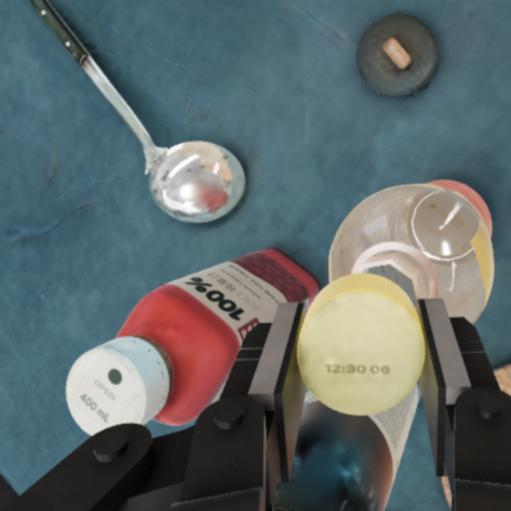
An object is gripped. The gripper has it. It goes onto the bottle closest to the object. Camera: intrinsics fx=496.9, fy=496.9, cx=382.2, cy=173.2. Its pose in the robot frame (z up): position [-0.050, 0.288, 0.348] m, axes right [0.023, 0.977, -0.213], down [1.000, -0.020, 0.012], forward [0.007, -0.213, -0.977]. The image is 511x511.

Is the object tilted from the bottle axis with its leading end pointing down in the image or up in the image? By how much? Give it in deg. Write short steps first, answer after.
Leading end at [362, 328]
10 mm back along its center line: [361, 342]
If it were straight, that would be at [352, 341]
The difference has a component of 0.8 px down in the image
At about 4.05 px/mm, that's 0.8 / 4.05 = 0.2 mm
Its tail end leans asin(0.2 / 10) = 1° that way, so its leading end points up in the image
Answer: Up, 1°
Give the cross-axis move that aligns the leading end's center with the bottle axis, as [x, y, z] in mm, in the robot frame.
[-1.9, 0.5, 0.0]
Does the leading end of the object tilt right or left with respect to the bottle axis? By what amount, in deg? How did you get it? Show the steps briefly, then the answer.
Leading end at [362, 328]
10 mm back along its center line: [361, 342]
If it were straight, that would be at [352, 341]
The difference has a component of 9.5 px right
At about 3.94 px/mm, that's 9.5 / 3.94 = 2.4 mm
Its tail end leans asin(2.4 / 10) = 14° that way, so its leading end points left
Answer: Left, 14°
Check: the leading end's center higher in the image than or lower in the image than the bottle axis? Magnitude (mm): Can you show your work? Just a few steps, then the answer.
Leading end at [362, 328], bottle at [383, 298]
Gap along the axis ≈ 24.2 mm
Pushed straight on, it lands at [381, 304]
Its miss has a component of 5.9 px down in the image
Scale that way ≈ 3.18 px/mm
Offset = 5.9 / 3.18 = 1.9 mm
Answer: Lower, 1.9 mm
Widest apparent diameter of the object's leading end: 114 px
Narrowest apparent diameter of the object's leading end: 111 px
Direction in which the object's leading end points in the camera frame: [-0.03, -0.03, 1.00]
